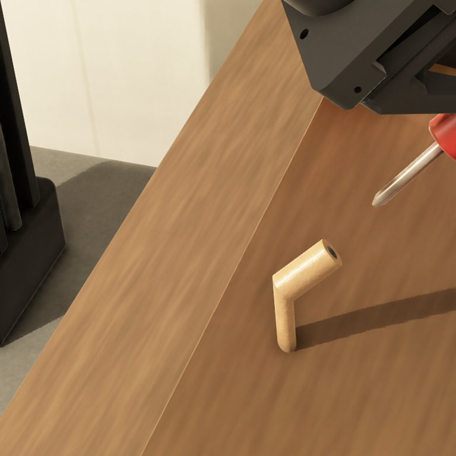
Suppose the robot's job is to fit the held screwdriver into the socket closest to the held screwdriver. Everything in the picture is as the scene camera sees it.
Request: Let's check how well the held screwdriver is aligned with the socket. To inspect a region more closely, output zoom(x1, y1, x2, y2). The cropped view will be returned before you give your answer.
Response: zoom(276, 130, 456, 310)
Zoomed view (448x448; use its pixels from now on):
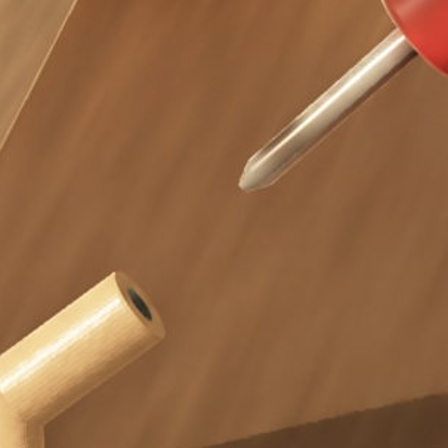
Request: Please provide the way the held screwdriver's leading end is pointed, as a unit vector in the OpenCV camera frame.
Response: [-0.72, 0.62, 0.33]
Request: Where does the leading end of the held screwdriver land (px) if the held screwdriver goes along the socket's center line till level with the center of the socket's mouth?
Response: (116, 279)
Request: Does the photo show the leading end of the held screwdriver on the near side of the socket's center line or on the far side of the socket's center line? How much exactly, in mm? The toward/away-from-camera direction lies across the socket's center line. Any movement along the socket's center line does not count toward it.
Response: 2.5 mm to the near side
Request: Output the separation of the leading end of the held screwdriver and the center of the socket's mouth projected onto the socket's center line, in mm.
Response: 23.9
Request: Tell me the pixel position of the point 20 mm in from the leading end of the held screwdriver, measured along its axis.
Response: (343, 103)
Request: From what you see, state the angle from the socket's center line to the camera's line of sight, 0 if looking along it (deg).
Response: 75.4
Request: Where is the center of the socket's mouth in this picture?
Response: (140, 304)
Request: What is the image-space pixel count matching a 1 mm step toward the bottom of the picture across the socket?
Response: 6.6
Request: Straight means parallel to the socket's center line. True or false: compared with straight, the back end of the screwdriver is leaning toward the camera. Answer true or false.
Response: true
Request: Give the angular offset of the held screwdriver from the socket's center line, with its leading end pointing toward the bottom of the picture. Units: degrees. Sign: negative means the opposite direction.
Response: +3.4
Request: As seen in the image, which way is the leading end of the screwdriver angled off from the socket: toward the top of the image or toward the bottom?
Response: bottom
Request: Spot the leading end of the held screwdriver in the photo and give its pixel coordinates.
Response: (242, 187)
